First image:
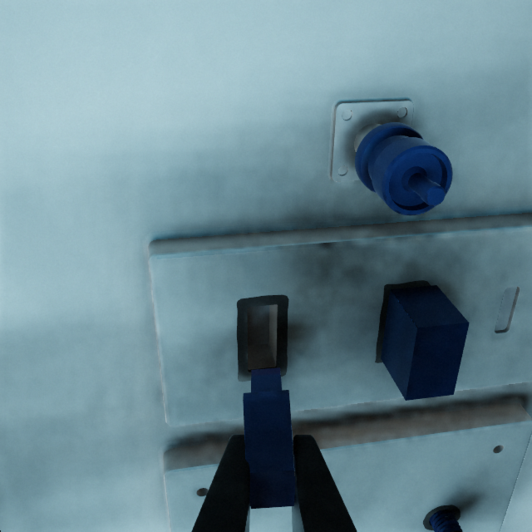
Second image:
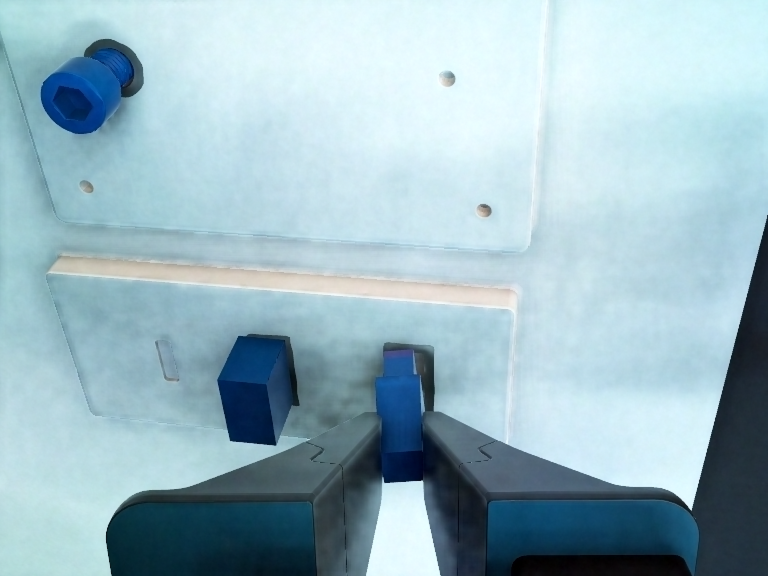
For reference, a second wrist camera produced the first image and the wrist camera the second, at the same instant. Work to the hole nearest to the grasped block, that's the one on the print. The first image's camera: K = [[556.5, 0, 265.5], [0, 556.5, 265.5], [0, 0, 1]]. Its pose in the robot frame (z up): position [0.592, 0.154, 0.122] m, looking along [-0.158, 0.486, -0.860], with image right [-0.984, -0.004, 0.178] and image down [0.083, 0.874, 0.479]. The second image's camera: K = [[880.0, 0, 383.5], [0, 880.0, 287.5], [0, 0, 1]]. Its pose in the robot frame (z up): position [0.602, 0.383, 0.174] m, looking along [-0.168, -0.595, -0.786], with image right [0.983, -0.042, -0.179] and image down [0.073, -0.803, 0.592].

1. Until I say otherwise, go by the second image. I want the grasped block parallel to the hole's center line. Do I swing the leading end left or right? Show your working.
Leading end at (403, 379)
20 mm back along its center line: (403, 445)
If it were straight, that would be at (388, 441)
The difference has a component of 15.4 px right
At about 4.67 px/mm, that's 15.4 / 4.67 = 3.3 mm
Its rear end leans asin(3.3 / 20) = 9° that way, so its leading end points left
Answer: Right
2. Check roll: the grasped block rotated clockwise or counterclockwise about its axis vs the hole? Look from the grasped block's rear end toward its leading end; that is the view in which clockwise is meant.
Counterclockwise
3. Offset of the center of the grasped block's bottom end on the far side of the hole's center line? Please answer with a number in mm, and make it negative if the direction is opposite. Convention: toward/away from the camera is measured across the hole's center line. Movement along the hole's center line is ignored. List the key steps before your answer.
The second image: leading end at (403, 379), hole at (409, 381)
The first image: leading end at (268, 400), hole at (262, 339)
Let g be the gap along the axis, d the offset away from the second image's camera, and s the offset to the right in the second image
s ≈ -1.7 mm
In the second image it looks -0.3 mm out along the axis: 0.69 g + 0.72 d = -0.3
In the first image it looks 14.0 mm out along the axis: 0.61 g - 0.72 d - 0.33 s = 14.0
Solving: g = 10.1 mm, d = -10.1 mm
Answer: -10.1
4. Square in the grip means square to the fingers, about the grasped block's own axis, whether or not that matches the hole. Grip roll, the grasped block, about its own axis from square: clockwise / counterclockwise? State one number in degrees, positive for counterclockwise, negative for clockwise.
6
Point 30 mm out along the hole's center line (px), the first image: (289, 430)
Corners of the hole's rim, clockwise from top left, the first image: (246, 306), (278, 303), (277, 369), (247, 372)
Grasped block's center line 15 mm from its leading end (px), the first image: (270, 448)
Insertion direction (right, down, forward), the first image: [-0.18, -0.48, 0.86]
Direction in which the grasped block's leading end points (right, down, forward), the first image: [-0.02, -0.45, 0.89]
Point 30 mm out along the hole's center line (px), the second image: (388, 473)
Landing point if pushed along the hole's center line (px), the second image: (409, 350)
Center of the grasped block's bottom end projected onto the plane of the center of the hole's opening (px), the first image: (261, 372)
